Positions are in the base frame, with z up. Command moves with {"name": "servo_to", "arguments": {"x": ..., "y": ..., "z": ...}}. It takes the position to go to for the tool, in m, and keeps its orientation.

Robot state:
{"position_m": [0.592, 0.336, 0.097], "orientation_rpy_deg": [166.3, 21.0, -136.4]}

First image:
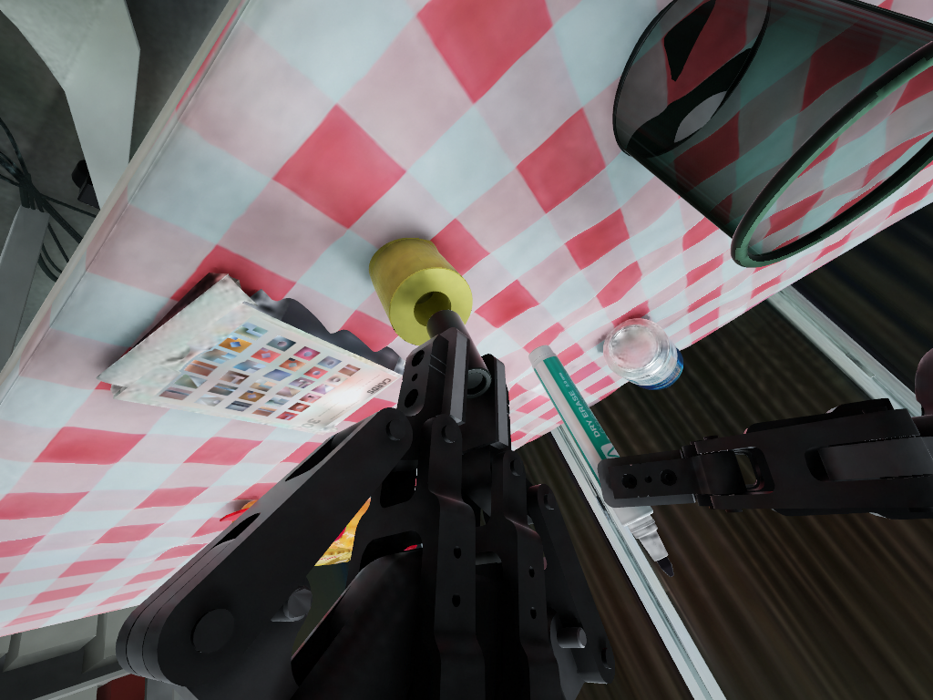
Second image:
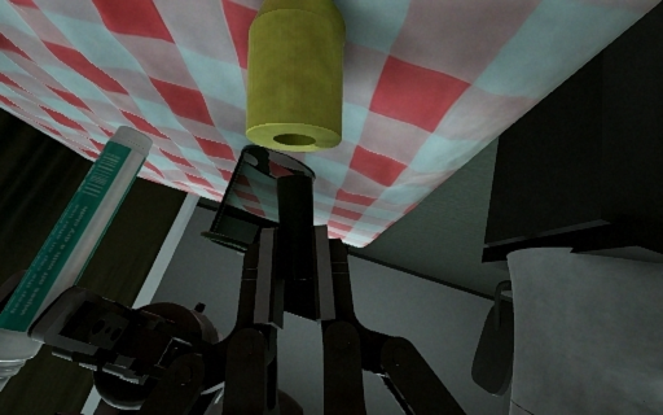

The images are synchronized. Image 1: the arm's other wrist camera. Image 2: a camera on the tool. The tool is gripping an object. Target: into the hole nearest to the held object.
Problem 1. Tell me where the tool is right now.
[0.592, 0.336, 0.097]
